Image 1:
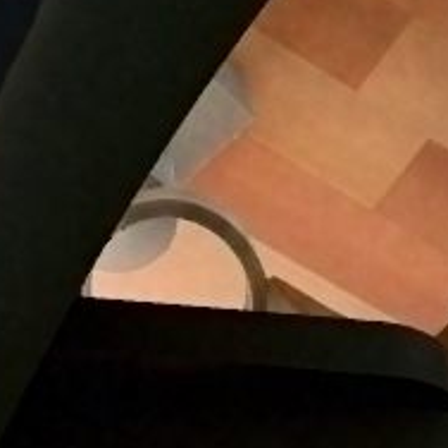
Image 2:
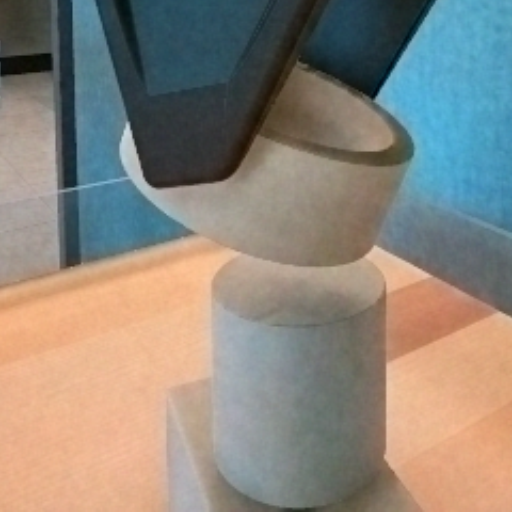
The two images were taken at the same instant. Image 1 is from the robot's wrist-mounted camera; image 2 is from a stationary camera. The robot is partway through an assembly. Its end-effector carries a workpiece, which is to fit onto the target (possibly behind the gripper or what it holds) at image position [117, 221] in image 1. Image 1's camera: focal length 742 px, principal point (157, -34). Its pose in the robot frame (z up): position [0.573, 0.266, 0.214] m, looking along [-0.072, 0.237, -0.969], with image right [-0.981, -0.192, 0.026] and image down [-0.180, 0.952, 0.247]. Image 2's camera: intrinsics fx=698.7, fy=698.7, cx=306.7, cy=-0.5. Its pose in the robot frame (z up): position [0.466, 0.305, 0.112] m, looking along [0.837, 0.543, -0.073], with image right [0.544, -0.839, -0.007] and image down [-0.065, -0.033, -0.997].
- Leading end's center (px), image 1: (168, 284)
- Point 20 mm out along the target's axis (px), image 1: (115, 276)
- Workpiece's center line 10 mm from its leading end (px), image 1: (167, 298)
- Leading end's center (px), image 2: (251, 183)
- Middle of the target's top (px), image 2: (298, 278)
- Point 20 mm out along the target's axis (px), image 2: (297, 159)
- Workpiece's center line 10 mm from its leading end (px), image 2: (275, 123)
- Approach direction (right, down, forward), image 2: [0.01, 1.00, 0.07]
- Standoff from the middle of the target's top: 19.4 mm
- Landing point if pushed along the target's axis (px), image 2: (252, 308)
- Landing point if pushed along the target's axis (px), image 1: (165, 230)

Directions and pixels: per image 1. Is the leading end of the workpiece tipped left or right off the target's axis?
Right

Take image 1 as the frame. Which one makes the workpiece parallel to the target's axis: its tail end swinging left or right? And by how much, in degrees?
3.3° right

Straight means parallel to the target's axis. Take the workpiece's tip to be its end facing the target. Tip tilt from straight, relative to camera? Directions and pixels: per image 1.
22.2° away from the camera.

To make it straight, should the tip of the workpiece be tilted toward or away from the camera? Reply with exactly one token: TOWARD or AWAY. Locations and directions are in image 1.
TOWARD

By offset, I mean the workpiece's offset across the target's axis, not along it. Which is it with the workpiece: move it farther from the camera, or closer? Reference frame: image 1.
Move it closer to the camera, 2.8 mm.

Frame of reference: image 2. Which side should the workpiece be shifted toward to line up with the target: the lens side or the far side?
the far side

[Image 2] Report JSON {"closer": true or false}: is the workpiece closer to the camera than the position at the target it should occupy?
{"closer": true}
